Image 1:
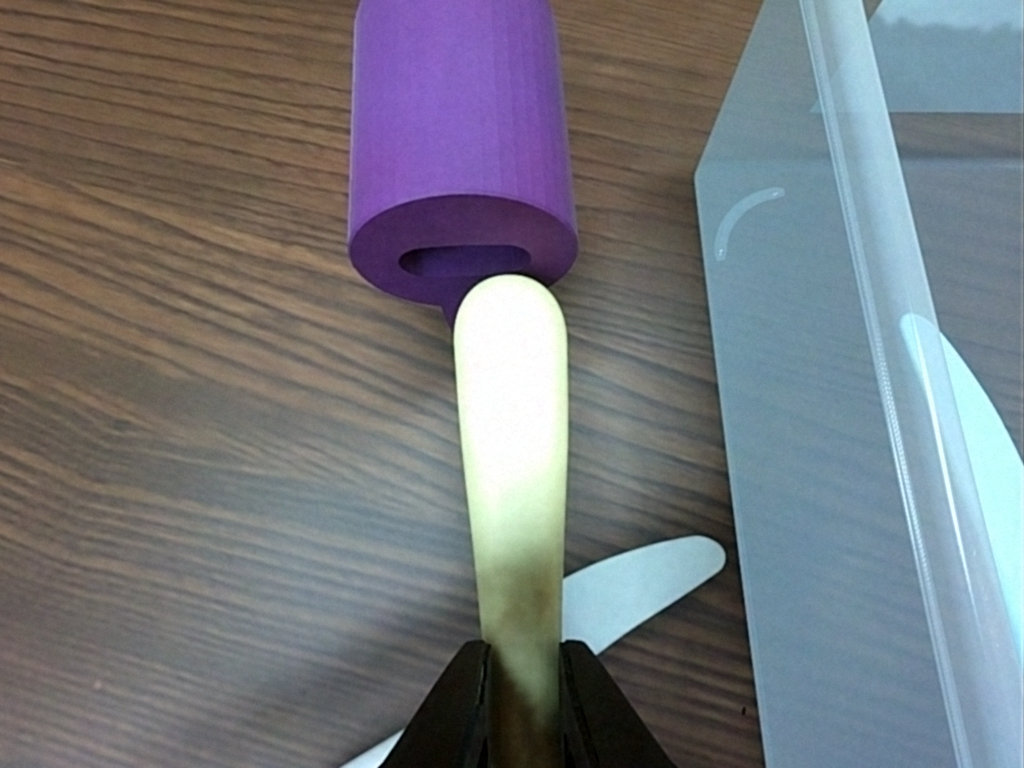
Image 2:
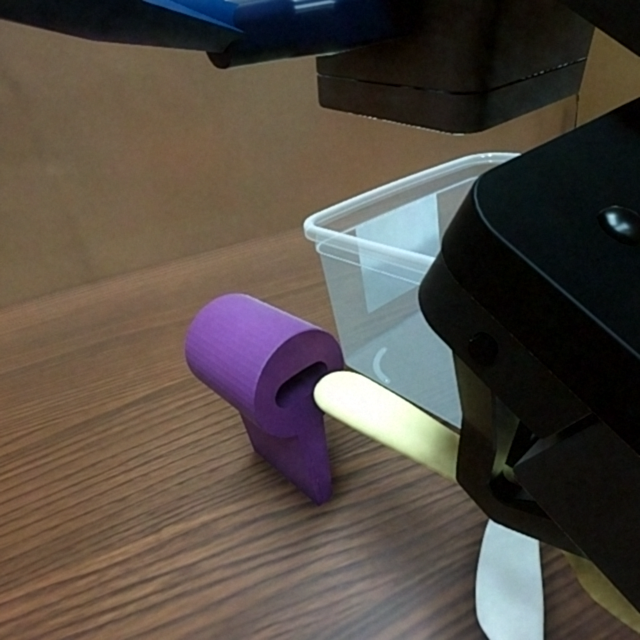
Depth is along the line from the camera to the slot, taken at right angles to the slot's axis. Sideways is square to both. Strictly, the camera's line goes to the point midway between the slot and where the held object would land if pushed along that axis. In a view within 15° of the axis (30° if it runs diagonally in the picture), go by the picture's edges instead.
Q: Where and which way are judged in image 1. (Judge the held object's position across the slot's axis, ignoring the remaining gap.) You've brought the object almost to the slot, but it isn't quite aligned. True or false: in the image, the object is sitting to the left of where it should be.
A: False

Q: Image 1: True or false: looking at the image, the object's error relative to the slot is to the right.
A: True

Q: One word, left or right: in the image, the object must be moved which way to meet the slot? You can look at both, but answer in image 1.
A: left

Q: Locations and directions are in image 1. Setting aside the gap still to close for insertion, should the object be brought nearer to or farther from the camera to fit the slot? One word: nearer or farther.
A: nearer
